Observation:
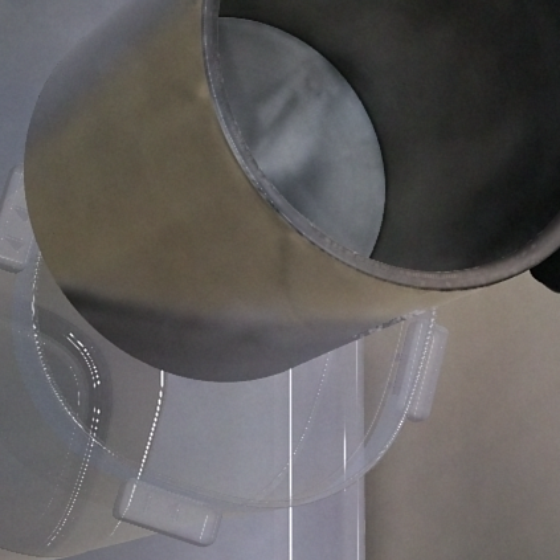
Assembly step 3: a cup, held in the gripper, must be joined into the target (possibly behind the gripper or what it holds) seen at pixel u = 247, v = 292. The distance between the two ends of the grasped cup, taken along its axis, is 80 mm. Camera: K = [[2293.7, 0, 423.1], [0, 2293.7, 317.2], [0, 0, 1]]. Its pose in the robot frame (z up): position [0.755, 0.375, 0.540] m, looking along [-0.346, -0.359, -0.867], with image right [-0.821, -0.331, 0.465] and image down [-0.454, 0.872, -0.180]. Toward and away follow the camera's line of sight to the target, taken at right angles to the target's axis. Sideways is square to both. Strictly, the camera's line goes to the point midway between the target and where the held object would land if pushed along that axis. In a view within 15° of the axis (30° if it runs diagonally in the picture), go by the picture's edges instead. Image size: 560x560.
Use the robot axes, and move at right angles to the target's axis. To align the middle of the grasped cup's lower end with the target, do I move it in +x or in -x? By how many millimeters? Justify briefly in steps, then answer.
Move down in the image ≈ 19.0 mm, along [-0.81, 0.59, 0.00]
Move away from the camera ≈ -1.7 mm, along [-0.59, -0.81, 0.00]
x: 19.0 × -0.81 + -1.7 × -0.59 = -14.4 mm
Final answer: 14.4 mm -x

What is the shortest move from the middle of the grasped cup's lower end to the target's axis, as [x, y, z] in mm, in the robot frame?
[-14.4, 12.6, 0.0]

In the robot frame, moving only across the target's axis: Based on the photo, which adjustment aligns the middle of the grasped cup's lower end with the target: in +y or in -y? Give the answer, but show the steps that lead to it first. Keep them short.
Move down in the image ≈ 19.0 mm, along [-0.81, 0.59, 0.00]
Move away from the camera ≈ -1.7 mm, along [-0.59, -0.81, 0.00]
y: 19.0 × 0.59 + -1.7 × -0.81 = 12.6 mm
Final answer: +y

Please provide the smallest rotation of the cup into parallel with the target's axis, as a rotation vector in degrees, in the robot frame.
[-1, 0, 0]

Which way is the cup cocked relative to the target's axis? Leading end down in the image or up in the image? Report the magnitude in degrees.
1° down

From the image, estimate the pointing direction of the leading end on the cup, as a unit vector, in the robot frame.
[0.00, 0.01, -1.00]

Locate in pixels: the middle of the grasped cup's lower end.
(213, 188)

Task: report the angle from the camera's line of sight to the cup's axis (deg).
27

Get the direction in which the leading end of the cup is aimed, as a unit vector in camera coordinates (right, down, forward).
[-0.47, 0.19, 0.86]

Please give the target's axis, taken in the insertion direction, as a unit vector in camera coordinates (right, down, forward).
[-0.47, 0.18, 0.87]

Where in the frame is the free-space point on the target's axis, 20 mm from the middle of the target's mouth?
(294, 269)

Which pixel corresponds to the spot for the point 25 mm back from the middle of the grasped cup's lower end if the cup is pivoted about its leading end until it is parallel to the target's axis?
(270, 154)

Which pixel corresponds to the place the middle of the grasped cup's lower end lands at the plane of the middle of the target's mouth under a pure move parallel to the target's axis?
(204, 193)

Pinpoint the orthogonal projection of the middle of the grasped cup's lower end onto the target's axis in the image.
(256, 287)
